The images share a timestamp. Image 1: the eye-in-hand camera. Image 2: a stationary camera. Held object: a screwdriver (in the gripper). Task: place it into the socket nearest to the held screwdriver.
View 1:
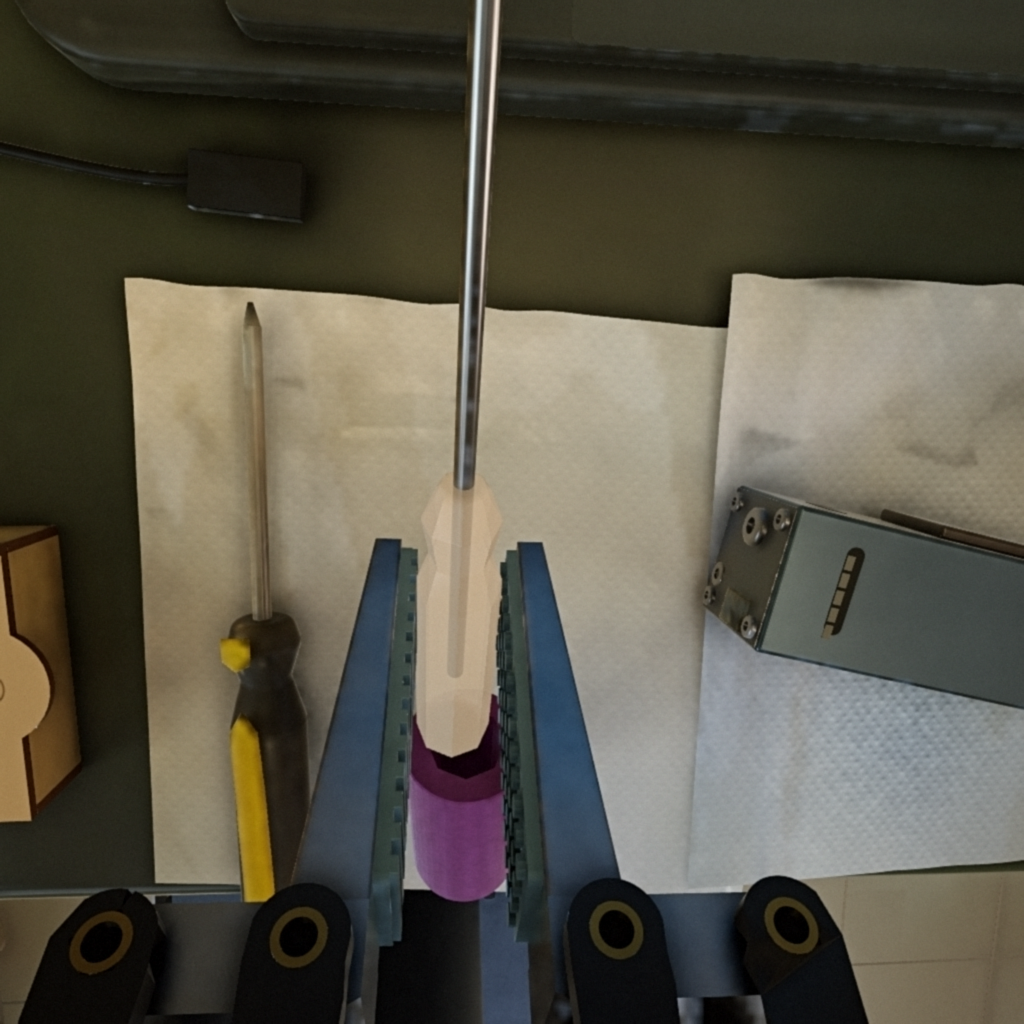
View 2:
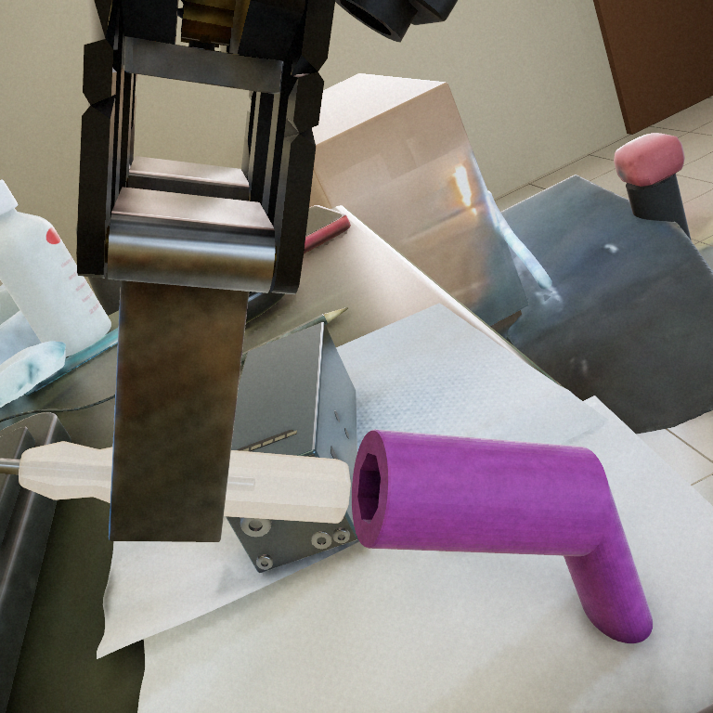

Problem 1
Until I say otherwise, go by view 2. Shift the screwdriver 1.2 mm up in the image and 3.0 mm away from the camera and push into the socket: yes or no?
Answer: Yes. It's already straight, so go ahead.
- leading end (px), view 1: [452, 727]
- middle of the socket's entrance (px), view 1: [466, 742]
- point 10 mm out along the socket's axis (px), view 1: [466, 719]
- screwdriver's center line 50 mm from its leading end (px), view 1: [459, 583]
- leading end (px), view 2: [343, 491]
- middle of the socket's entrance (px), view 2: [368, 487]
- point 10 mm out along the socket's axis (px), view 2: [330, 485]
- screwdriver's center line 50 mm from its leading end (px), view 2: [132, 475]
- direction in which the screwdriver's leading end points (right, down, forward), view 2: [0.96, 0.12, 0.26]
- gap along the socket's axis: 7.4 mm
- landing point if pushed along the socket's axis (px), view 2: [372, 492]
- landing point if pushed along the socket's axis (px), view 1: [452, 744]

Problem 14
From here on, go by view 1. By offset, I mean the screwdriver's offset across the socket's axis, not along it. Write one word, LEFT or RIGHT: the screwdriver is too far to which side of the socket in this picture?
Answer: LEFT

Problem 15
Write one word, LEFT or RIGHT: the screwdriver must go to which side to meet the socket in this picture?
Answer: RIGHT
